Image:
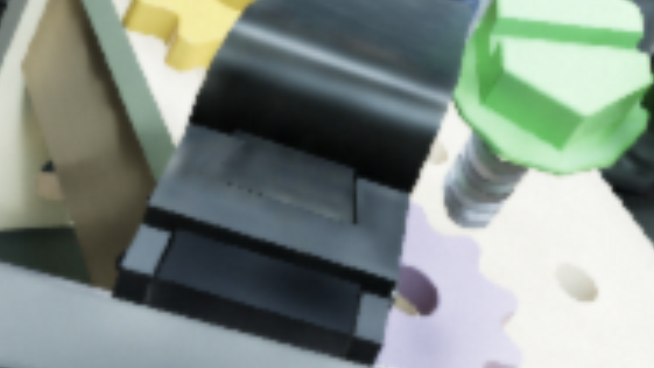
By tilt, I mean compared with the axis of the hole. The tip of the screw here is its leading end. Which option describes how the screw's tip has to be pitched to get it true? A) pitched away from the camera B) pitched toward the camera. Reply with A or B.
B
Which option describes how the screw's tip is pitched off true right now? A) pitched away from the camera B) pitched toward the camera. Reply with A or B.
A
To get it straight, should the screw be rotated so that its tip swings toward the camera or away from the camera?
Toward the camera
